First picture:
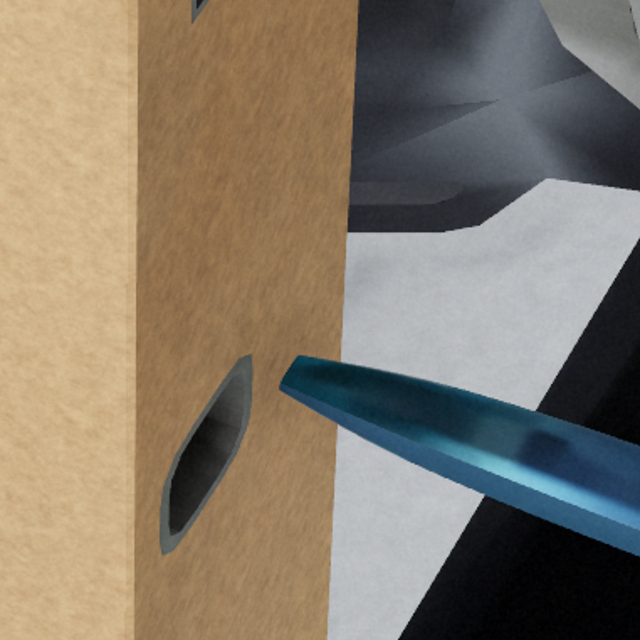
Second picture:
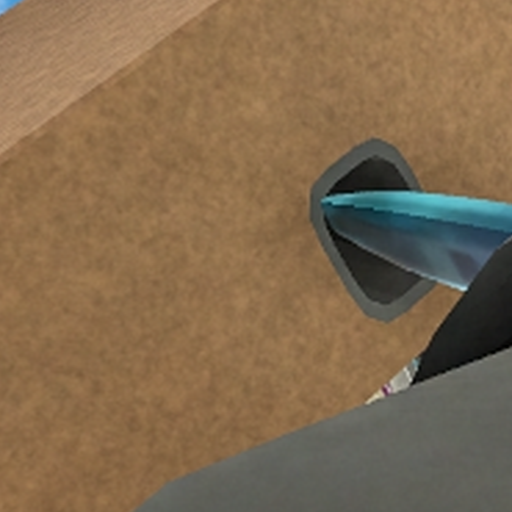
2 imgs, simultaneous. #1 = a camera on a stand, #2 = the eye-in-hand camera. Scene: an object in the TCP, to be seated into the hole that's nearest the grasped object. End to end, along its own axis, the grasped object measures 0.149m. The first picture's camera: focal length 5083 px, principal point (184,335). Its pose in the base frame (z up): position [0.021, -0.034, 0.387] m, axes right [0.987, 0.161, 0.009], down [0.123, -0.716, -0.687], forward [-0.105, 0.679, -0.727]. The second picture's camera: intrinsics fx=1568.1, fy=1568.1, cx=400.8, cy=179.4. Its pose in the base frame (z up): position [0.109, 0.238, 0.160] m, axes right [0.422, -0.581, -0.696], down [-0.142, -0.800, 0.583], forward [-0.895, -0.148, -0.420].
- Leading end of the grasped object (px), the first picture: (289,372)
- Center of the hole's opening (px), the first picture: (206,454)
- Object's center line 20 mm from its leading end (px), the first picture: (537,462)
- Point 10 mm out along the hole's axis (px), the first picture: (329,499)
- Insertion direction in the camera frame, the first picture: [-0.90, -0.33, 0.30]
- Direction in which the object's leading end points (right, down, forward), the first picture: [-0.90, -0.33, 0.31]
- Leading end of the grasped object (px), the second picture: (332,215)
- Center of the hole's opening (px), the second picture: (380,231)
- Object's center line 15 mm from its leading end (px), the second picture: (440,239)
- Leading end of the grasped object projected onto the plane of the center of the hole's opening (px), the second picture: (308,209)
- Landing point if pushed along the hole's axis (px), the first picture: (242,355)
